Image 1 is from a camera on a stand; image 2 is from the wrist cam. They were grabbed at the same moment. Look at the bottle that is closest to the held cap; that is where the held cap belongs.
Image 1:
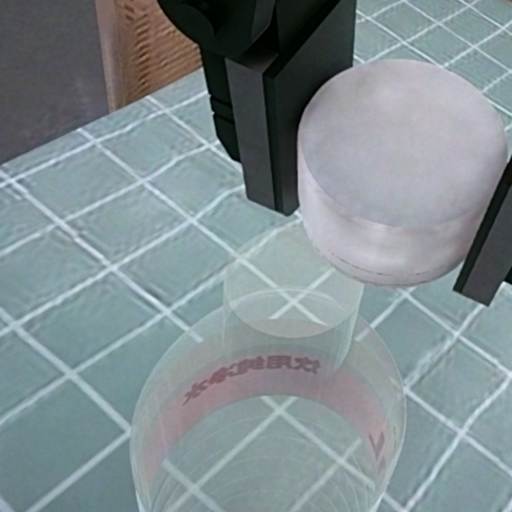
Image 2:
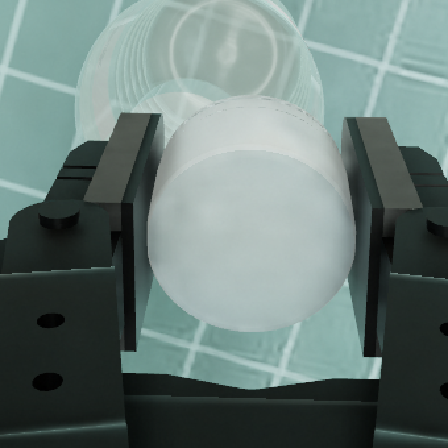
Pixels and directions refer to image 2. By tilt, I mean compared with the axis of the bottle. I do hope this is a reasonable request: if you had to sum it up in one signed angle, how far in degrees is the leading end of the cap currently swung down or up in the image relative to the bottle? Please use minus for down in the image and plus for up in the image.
+13°
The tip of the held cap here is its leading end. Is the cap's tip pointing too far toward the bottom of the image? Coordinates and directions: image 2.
No
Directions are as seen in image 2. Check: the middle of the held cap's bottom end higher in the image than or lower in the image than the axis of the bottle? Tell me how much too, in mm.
2 mm higher
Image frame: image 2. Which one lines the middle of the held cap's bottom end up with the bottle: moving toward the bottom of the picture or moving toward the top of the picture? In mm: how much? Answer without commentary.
2 mm down
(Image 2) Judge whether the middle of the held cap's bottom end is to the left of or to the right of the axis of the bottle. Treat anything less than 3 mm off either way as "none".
right
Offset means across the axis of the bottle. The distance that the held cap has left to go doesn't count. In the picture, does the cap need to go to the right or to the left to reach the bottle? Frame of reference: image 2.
It needs to go to the left.
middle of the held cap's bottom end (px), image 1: (395, 204)
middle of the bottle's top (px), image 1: (296, 278)
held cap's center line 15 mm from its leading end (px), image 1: (404, 157)
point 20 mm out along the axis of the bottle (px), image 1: (305, 213)
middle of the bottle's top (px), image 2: (178, 157)
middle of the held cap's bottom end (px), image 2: (251, 181)
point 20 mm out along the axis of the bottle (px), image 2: (168, 180)
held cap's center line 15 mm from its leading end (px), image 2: (250, 225)
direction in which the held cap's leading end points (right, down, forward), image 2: [0.03, -0.32, 0.95]
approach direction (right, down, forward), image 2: [0.04, -0.10, 0.99]
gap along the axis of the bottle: 29 mm
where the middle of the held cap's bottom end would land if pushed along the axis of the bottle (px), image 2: (253, 147)
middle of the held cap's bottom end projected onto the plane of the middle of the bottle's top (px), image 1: (370, 300)
